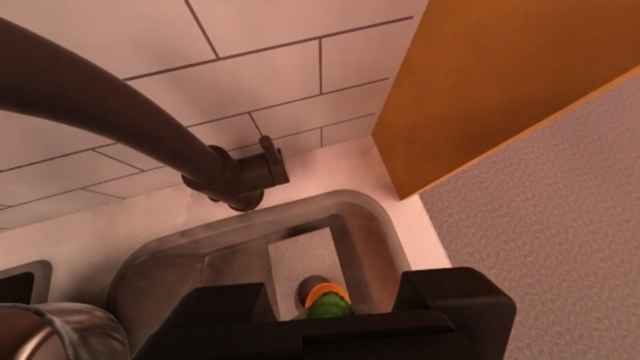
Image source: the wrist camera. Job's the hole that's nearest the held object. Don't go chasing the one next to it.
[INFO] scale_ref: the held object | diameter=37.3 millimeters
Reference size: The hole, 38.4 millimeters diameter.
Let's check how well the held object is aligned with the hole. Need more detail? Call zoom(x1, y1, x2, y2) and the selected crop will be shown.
zoom(270, 240, 390, 360)
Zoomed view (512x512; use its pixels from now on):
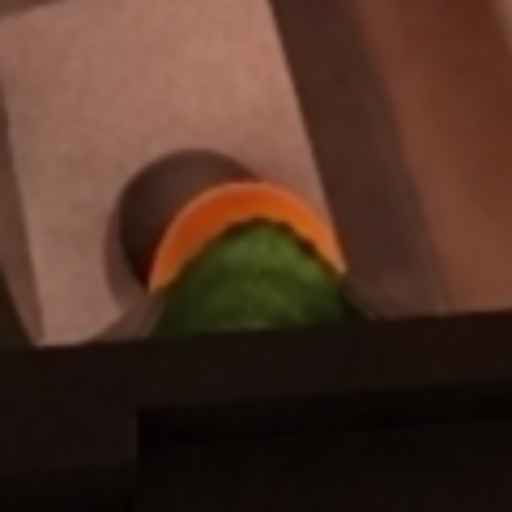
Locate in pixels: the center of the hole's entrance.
(194, 249)
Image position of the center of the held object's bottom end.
(247, 285)
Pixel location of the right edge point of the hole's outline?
(285, 250)
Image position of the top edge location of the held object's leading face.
(246, 179)
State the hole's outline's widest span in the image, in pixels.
209 px
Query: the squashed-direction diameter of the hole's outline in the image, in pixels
181 px
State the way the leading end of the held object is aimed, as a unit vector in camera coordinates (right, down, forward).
[0.02, 0.41, 0.91]
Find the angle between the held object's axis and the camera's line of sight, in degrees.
9.6°
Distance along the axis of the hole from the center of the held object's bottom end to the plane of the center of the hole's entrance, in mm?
Hard to tell when looking along the axis: probably 0 to 18 mm. A side view would help.
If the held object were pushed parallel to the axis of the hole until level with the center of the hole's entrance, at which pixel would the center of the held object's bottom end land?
(246, 273)
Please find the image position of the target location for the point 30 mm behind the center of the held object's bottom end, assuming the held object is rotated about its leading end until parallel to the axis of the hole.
(251, 342)
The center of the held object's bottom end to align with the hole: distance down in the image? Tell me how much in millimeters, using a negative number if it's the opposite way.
-4
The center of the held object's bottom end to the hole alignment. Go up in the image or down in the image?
Up
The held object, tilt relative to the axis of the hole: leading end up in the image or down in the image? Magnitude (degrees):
Down, 5.4°
